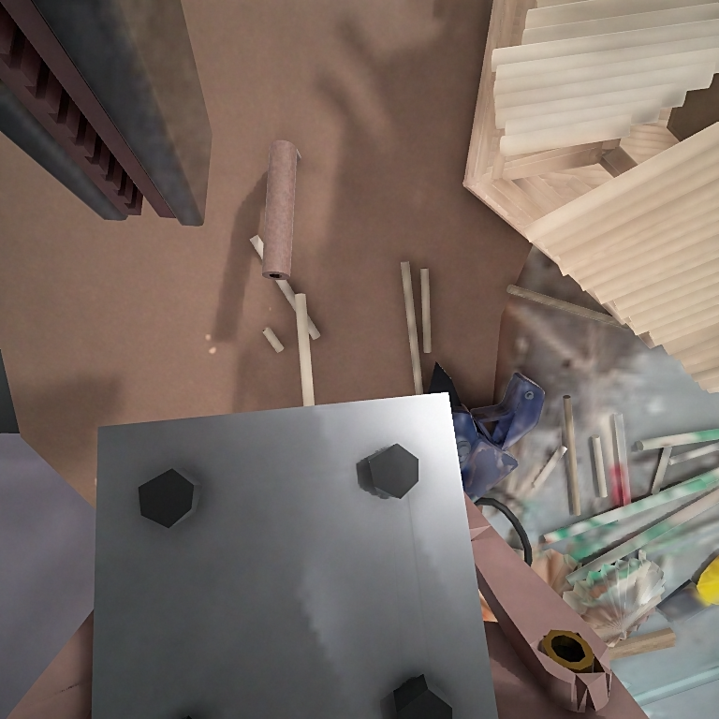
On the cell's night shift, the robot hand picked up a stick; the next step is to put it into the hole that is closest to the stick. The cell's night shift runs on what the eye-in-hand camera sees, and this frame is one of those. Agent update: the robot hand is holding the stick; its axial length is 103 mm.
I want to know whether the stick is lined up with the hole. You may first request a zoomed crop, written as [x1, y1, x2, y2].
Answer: [220, 250, 330, 360]
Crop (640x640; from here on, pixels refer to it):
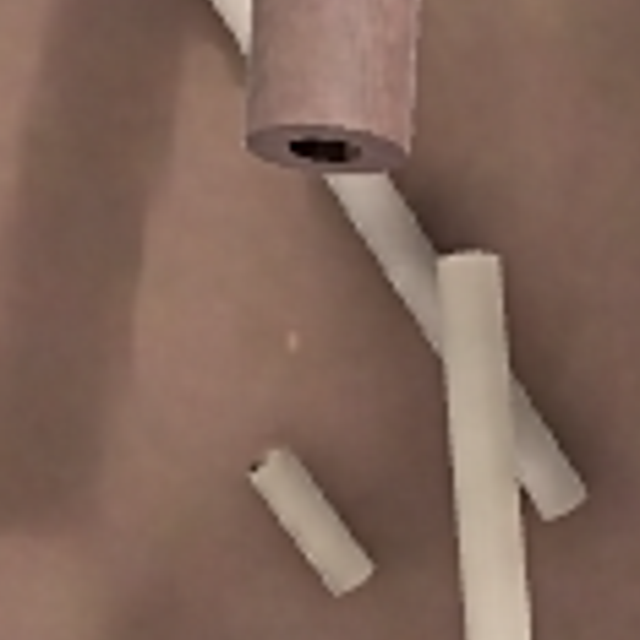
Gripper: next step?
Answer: Tilt the stick's back end 7° left, pivoting on its leading end. Move the stick 10 mm left and 3 mm towards the camera. Then push it straight in.
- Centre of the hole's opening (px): (326, 150)
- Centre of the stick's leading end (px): (468, 261)
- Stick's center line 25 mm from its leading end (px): (497, 616)
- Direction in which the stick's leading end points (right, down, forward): [-0.09, -0.99, 0.11]
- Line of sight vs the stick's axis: 74°
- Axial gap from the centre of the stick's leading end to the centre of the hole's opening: 6 mm
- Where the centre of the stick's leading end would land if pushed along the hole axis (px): (472, 175)
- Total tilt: 7°
